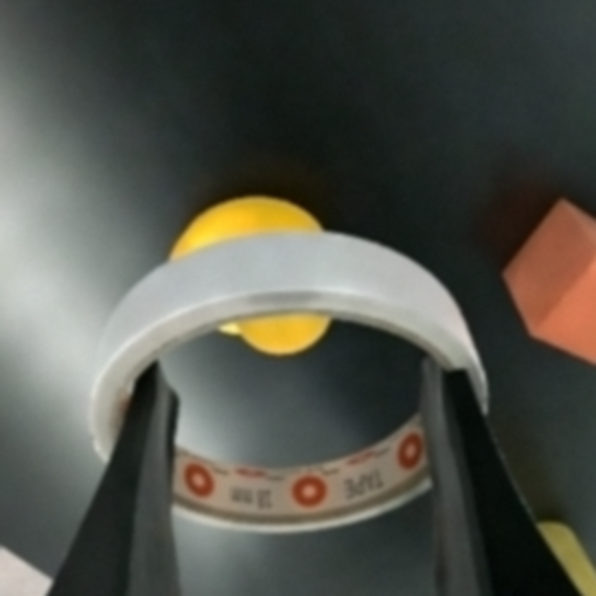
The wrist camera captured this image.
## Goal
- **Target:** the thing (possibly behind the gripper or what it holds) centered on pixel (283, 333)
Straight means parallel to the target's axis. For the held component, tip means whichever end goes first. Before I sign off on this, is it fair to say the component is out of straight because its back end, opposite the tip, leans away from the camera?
Yes
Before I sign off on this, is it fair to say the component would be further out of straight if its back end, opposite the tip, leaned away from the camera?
Yes
